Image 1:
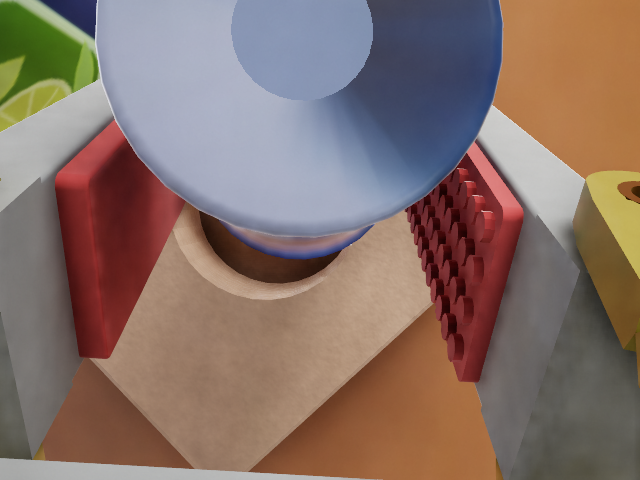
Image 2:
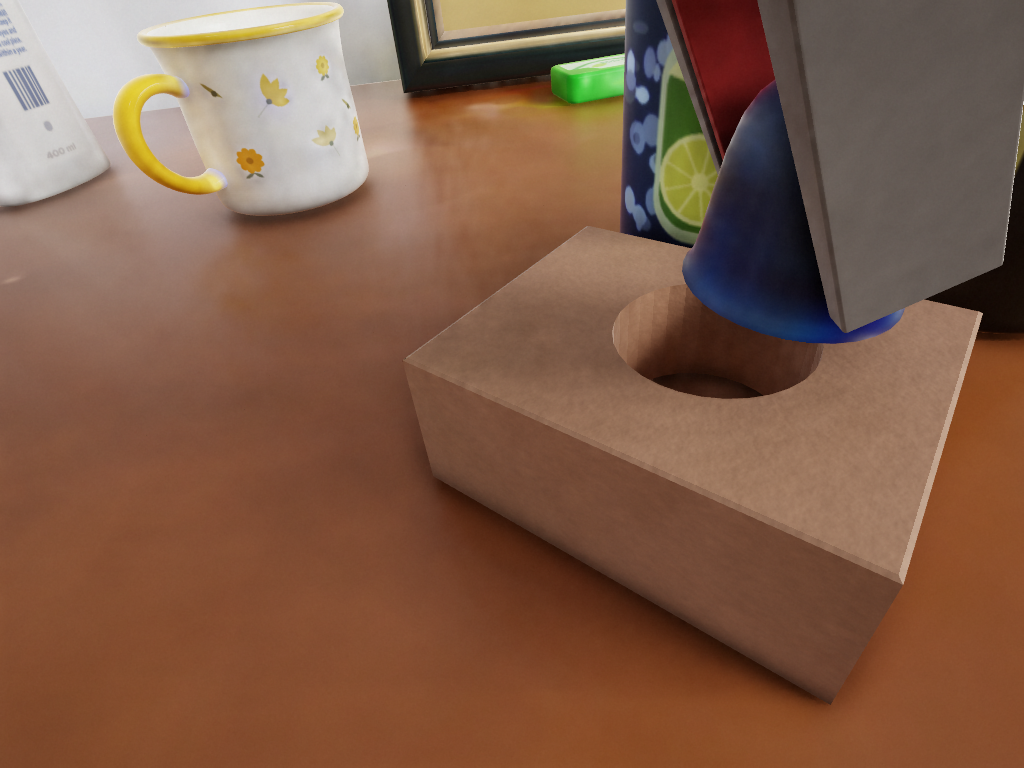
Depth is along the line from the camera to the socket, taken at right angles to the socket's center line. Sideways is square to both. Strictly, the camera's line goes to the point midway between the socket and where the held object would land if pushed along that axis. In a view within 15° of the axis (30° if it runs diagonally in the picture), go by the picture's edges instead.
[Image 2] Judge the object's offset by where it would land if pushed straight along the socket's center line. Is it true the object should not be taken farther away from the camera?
No
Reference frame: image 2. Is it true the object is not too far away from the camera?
Yes
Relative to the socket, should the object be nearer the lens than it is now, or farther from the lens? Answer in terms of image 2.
Farther
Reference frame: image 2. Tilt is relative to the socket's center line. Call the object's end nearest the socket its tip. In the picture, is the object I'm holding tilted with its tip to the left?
Yes
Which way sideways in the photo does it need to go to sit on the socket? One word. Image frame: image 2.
left
